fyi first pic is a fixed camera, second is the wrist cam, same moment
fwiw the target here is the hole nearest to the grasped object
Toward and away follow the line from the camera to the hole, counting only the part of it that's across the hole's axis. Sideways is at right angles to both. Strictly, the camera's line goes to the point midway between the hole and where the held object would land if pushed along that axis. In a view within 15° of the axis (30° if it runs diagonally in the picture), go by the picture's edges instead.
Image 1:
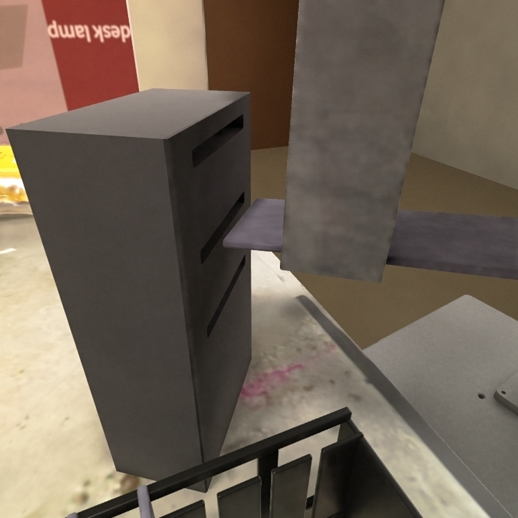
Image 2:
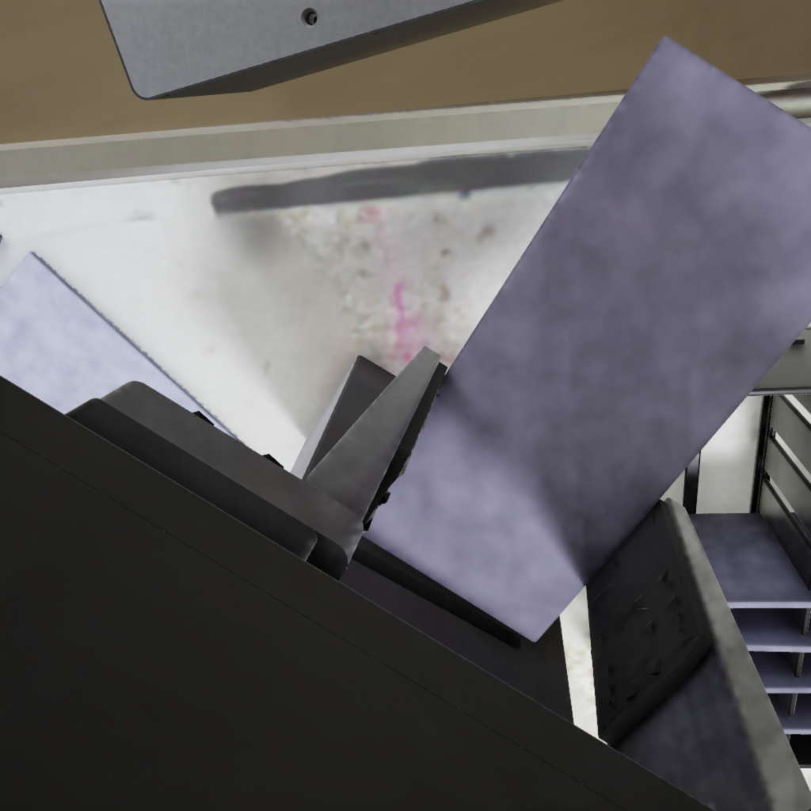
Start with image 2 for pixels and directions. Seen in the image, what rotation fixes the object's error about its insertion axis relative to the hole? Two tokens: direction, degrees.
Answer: anticlockwise 7

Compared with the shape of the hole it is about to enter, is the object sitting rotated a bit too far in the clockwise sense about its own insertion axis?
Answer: Yes

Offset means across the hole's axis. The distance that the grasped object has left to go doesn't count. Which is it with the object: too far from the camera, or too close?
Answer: Too close to the camera, 2.0 mm.

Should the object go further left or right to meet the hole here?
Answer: left

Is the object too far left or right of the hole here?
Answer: right

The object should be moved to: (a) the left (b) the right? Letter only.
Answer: a

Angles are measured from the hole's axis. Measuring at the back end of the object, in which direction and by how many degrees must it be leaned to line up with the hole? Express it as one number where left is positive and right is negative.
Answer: -2°

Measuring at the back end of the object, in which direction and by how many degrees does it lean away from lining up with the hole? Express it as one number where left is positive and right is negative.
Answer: +2°

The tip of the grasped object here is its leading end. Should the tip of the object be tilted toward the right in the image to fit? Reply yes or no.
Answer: no
